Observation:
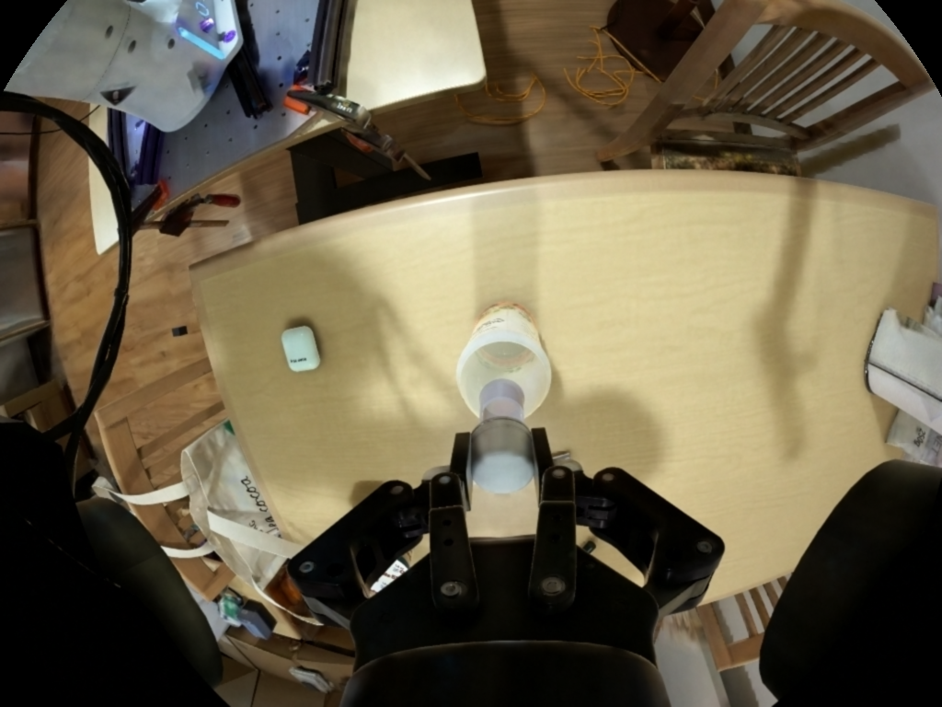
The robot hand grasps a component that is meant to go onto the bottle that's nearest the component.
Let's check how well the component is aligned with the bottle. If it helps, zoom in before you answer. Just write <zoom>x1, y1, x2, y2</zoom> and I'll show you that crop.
<zoom>440, 360, 570, 490</zoom>
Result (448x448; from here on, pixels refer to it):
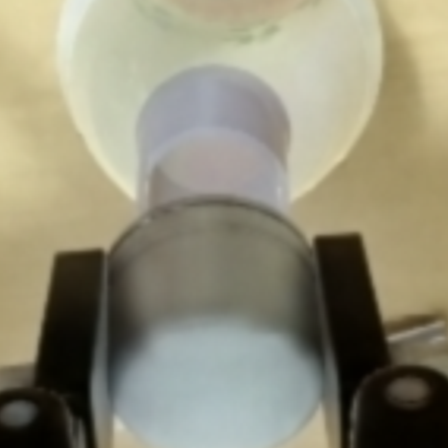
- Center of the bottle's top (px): (213, 198)
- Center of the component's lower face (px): (208, 275)
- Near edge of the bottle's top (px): (216, 125)
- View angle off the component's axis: 42°
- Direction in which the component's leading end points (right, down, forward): [0.04, -0.47, 0.88]
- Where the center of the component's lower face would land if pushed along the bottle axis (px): (211, 216)
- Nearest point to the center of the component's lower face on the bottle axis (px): (210, 255)
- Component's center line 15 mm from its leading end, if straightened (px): (205, 330)

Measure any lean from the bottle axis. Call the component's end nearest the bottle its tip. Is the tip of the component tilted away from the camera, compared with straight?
No

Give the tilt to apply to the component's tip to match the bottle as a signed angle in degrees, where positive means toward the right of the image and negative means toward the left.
+3°

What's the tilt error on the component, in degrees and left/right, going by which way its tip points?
3° left

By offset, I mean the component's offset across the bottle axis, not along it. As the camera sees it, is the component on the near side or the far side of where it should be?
the far side

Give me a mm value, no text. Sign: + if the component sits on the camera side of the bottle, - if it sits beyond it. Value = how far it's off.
-3.3
